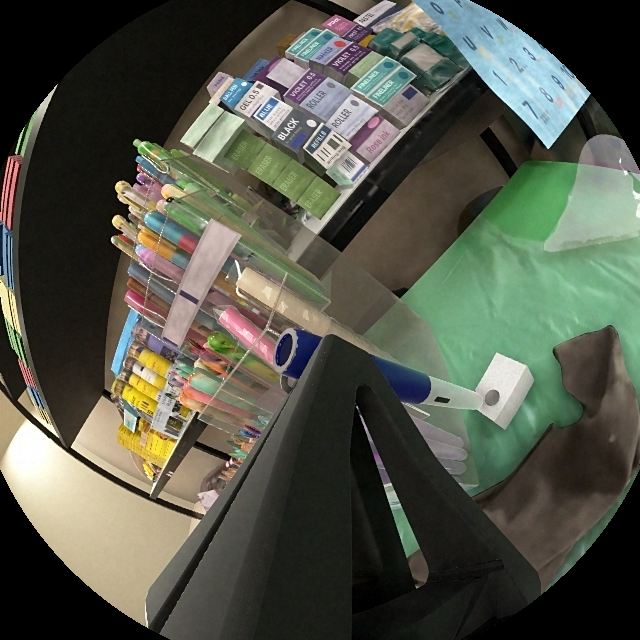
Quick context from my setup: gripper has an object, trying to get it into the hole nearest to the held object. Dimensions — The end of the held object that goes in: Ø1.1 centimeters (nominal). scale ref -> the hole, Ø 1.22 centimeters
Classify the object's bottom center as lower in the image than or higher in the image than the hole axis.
lower

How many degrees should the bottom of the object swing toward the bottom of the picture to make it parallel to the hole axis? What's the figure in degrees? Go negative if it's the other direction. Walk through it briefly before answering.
Bottom at [477, 401]
50 mm back along its center line: [447, 395]
If it were straight, that would be at [440, 374]
The difference has a component of 19.5 px toward the bottom of the picture
At about 1.62 px/mm, that's 19.5 / 1.62 = 12.0 mm
Its tail end leans asin(12.0 / 50) = 14° that way, so its bottom points toward the top of the picture
=> 14

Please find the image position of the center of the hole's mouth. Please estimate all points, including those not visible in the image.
[492, 397]

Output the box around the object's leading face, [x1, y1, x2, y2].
[470, 394, 483, 408]

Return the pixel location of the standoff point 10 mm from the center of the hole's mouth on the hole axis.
[487, 393]

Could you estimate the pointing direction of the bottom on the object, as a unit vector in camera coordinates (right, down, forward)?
[0.79, 0.33, 0.51]

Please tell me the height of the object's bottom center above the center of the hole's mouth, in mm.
19.0 mm

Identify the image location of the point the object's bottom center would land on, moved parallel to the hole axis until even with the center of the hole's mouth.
[486, 409]

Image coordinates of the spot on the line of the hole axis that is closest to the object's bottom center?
[483, 389]
